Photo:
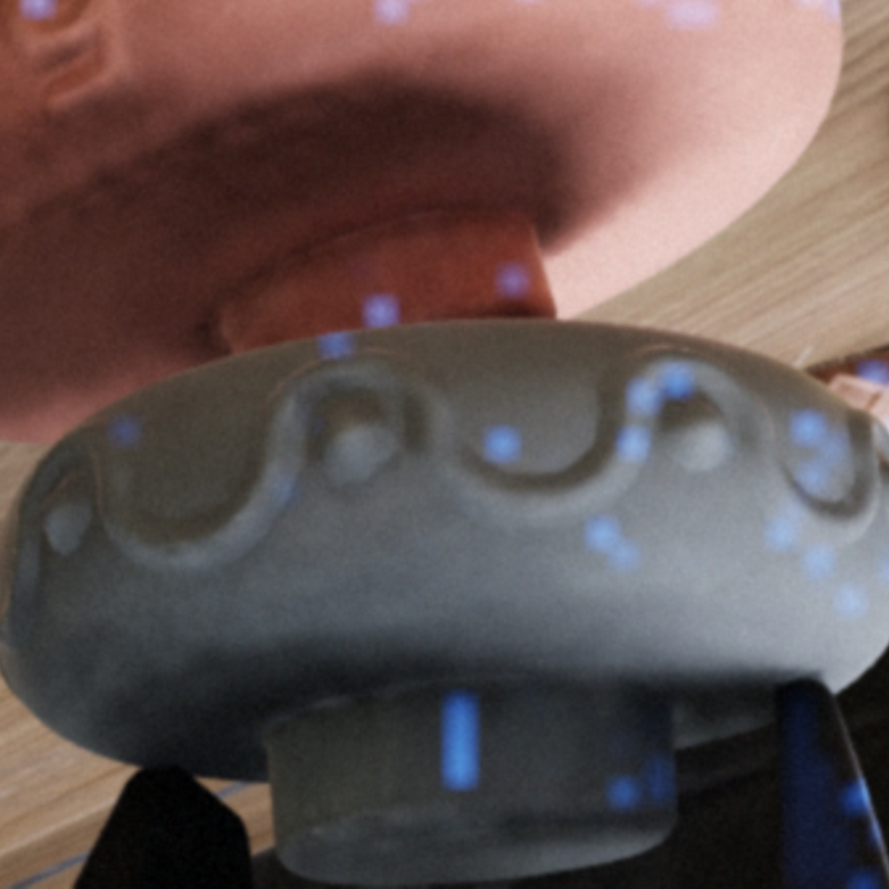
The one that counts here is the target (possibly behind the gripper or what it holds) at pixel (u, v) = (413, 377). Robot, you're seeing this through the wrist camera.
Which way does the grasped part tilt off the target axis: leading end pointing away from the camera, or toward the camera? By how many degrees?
away, 8 degrees

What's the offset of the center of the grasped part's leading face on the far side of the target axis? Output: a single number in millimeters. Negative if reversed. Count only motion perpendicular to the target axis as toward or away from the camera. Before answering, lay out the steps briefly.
Leading end at (454, 468), target at (413, 377)
Gap along the axis ≈ 13.0 mm
Pushed straight on, it lands at (397, 298)
Its miss has a component of 79.0 px toward the camera
Scale that way ≈ 3.72 px/mm
Offset = 79.0 / 3.72 = 21.2 mm
Final answer: -21.2
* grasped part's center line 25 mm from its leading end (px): (478, 835)
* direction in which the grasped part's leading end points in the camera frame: [-0.09, -0.92, 0.38]
